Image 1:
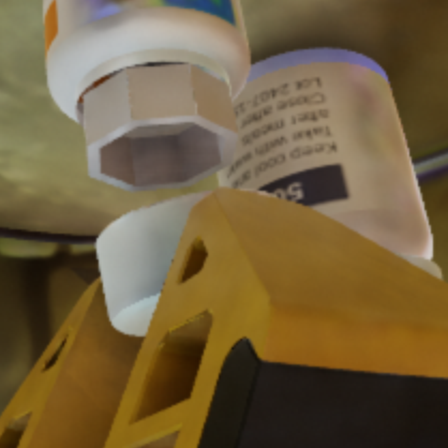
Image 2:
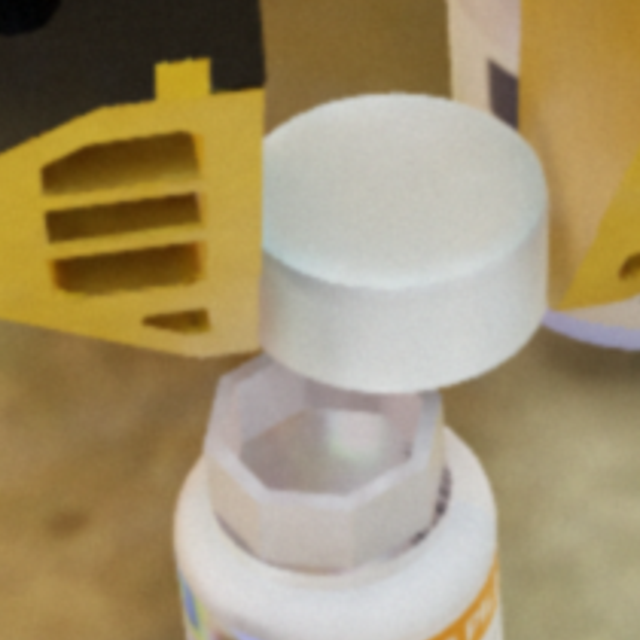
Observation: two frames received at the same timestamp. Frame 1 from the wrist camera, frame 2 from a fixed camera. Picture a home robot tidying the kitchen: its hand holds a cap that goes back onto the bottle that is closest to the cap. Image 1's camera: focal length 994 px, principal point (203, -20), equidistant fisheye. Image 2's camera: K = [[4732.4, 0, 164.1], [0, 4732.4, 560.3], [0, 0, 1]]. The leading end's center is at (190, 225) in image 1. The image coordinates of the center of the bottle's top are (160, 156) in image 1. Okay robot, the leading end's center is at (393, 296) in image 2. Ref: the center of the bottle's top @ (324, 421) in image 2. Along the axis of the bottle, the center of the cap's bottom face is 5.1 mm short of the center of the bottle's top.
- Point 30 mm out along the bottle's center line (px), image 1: (194, 400)
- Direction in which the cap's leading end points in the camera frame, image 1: [-0.21, -0.82, 0.53]
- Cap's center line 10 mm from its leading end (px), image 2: (391, 195)
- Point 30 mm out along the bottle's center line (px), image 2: (299, 147)
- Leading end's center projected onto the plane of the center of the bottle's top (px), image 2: (396, 340)
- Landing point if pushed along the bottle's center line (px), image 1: (184, 189)
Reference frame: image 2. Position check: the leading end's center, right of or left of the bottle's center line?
Right
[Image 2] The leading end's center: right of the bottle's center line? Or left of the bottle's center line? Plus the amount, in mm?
6.1 mm right
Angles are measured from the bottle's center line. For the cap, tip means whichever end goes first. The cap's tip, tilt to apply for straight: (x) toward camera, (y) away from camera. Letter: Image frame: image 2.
y
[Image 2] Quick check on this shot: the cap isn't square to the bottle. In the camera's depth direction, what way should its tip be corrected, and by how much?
Away from the camera, 7°
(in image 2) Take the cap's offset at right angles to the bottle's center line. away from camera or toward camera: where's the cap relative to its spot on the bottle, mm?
away from camera, 7.9 mm
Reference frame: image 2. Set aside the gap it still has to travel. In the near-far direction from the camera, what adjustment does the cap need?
Move it nearer the camera.
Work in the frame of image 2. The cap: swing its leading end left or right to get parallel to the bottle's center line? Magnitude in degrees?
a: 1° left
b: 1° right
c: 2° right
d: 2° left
c
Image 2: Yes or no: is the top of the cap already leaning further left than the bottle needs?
no
